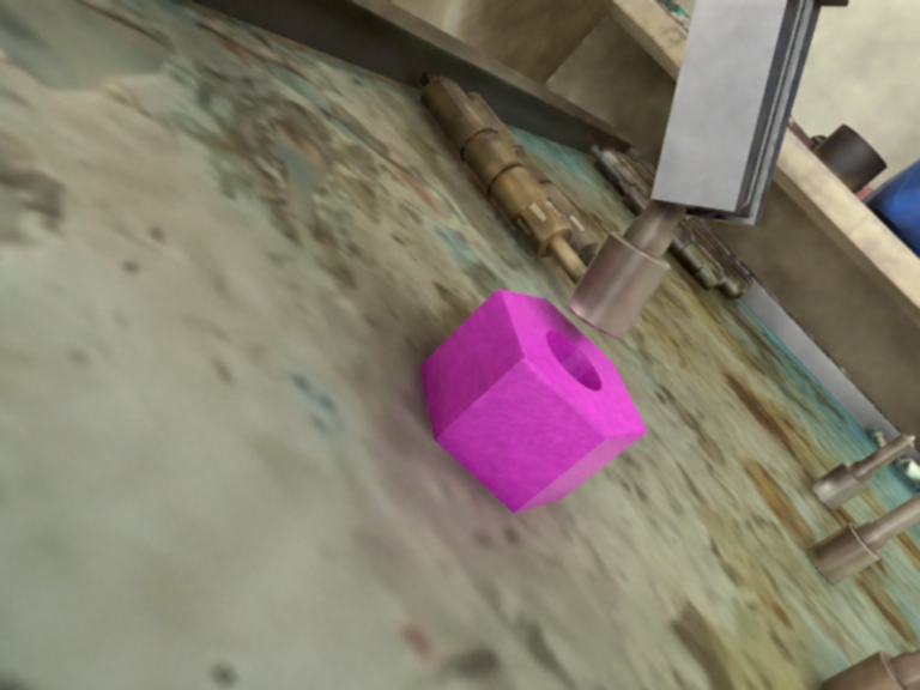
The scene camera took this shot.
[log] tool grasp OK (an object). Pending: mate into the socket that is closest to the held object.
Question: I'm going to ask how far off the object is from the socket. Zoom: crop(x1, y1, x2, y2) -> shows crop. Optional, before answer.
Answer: crop(500, 190, 780, 470)
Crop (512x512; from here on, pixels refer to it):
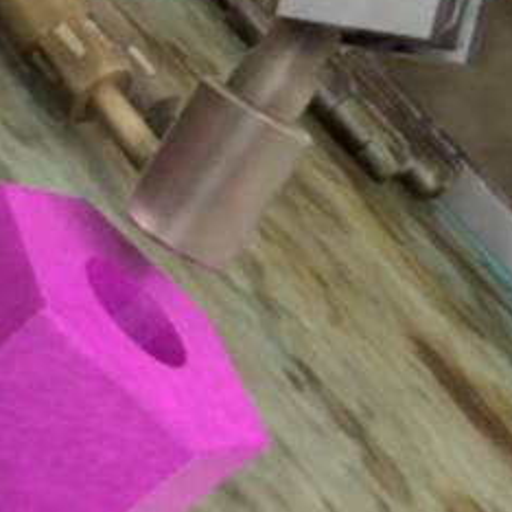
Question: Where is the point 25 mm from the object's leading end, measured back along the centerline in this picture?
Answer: (298, 42)
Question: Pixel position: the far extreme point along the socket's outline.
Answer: (151, 297)
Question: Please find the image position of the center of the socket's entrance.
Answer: (136, 311)
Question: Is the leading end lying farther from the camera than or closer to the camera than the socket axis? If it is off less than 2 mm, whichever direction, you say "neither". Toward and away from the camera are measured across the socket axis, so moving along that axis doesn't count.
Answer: farther
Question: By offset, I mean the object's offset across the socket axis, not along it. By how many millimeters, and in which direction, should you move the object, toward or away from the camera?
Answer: 10 mm toward the camera
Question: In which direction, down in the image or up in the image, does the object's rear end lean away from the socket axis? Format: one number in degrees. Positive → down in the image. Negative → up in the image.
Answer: -15
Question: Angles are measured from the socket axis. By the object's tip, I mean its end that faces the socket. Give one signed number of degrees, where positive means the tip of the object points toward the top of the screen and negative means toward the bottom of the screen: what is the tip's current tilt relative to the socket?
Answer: -15
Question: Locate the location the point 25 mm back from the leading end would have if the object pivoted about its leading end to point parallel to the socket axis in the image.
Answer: (347, 82)
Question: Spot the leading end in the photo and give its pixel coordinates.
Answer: (173, 239)
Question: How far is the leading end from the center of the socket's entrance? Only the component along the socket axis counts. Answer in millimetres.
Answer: 6 mm
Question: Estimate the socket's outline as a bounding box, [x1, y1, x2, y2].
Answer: [85, 257, 186, 367]
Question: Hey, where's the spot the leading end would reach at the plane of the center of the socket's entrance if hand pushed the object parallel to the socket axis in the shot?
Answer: (136, 272)
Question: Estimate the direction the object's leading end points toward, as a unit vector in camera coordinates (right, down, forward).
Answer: [-0.48, 0.83, 0.29]
